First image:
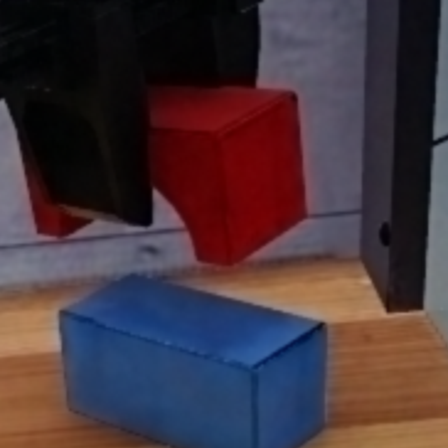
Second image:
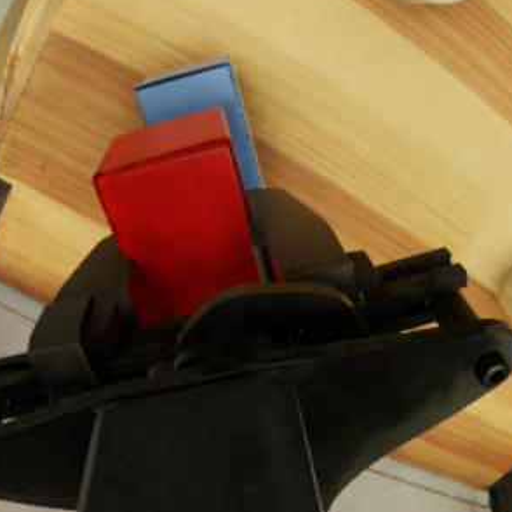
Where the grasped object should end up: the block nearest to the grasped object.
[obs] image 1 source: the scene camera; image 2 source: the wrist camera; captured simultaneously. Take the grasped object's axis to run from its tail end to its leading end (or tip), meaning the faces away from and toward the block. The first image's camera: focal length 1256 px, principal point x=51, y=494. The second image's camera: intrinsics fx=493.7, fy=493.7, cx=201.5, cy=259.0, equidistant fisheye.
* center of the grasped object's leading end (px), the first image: x=166, y=226
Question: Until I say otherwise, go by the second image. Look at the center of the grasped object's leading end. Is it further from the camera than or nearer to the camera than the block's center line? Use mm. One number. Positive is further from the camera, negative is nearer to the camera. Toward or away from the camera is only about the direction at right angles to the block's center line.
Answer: +9
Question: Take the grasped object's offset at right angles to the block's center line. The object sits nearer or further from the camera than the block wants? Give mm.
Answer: Further, 9 mm.
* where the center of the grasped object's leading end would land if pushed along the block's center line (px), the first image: x=171, y=302
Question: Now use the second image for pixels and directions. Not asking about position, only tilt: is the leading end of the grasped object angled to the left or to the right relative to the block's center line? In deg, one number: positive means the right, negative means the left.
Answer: -5
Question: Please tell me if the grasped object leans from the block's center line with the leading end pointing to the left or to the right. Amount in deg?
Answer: left, 5°
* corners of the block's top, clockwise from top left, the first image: x=54, y=310, x=131, y=270, x=331, y=321, x=254, y=369
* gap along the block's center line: 19 mm
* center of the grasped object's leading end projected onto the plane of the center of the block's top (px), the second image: x=203, y=198
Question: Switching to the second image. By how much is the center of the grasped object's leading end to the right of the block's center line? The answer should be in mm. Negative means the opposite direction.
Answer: 0
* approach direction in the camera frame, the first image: [0.10, 0.85, 0.52]
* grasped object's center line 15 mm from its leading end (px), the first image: x=157, y=165
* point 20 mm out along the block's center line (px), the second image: x=204, y=194
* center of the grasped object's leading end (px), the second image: x=198, y=224
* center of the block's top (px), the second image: x=208, y=170
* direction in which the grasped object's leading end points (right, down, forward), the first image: [0.19, 0.83, 0.53]
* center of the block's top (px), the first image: x=187, y=315
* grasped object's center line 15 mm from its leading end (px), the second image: x=199, y=252
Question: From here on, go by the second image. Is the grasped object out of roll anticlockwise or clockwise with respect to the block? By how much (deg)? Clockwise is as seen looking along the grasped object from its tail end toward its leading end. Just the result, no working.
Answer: 0°
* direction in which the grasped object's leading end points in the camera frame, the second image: [-0.02, -0.51, 0.86]
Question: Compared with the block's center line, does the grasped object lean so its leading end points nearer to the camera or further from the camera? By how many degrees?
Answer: nearer, 1°
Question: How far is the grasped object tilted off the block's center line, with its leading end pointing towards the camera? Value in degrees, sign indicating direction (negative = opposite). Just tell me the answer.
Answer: +1
